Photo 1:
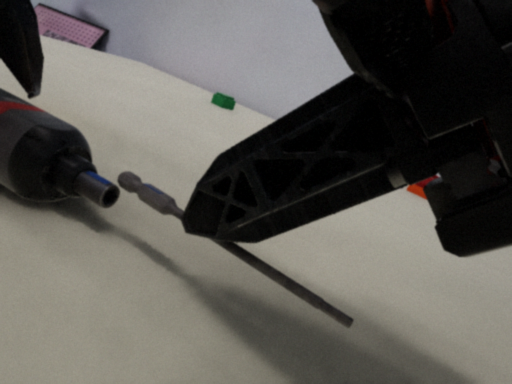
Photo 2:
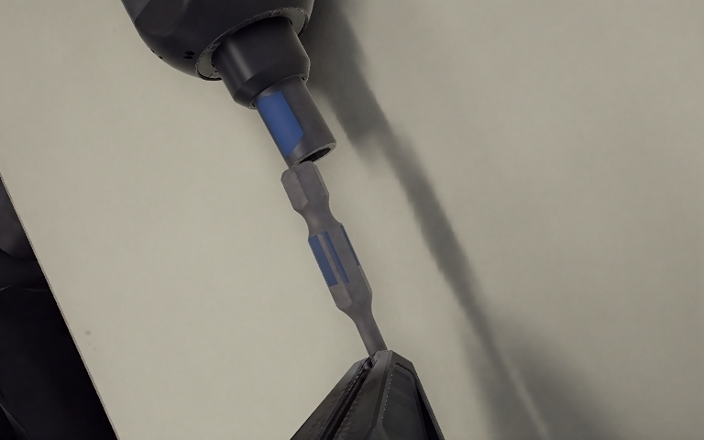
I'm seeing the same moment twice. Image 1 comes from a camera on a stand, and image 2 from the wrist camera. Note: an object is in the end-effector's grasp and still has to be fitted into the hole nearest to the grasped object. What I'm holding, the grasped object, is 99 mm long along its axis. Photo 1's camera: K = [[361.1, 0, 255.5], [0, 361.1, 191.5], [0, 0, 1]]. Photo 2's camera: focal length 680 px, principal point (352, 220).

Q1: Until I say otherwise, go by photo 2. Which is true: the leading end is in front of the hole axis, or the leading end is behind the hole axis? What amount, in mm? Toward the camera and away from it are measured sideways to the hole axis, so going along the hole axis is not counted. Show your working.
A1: Photo 2: leading end at (296, 166), hole at (314, 157)
Photo 1: leading end at (123, 177), hole at (110, 197)
Let g be the gap along the axis, d the offset away from photo 2's camera, and s the offset to the right in photo 2
s ≈ -3.7 mm
In photo 2 it looks 0.0 mm out along the axis: 0.98 g + 0.19 d = 0.0
In photo 1 it looks -9.0 mm across the axis (down is positive): 0.99 d + 0.15 s = -9.0
Solving: g = 1.7 mm, d = -8.5 mm
Answer: 8.5 mm in front
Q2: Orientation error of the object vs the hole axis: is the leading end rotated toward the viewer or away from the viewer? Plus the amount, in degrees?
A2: 4° toward
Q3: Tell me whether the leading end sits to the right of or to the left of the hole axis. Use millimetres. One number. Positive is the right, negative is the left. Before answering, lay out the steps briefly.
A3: Leading end at (296, 166), hole at (314, 157)
Gap along the axis ≈ 1.6 mm
Pushed straight in, it lands at (292, 158)
Its miss has a component of 20.3 px to the left
Scale that way ≈ 5.5 px/mm
Offset = 20.3 / 5.5 = 3.7 mm
Answer: -3.7
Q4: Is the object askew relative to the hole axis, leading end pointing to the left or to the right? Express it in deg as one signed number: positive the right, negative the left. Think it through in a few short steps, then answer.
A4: Leading end at (296, 166)
30 mm back along its center line: (365, 323)
If it were straight, that would be at (379, 318)
The difference has a component of 14.6 px to the left
At about 5.78 px/mm, that's 14.6 / 5.78 = 2.5 mm
Its tail end leans asin(2.5 / 30) = 5° that way, so its leading end points to the right
Answer: 5
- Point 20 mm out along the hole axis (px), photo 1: (148, 219)
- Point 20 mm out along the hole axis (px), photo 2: (365, 250)
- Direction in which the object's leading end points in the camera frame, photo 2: [-0.40, -0.91, 0.01]
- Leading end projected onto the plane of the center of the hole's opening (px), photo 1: (120, 176)
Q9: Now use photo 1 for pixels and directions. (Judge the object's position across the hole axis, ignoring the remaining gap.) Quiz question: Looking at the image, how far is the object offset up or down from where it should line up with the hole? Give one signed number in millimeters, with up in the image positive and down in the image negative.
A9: +9.1 mm
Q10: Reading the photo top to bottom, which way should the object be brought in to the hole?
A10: Toward the bottom
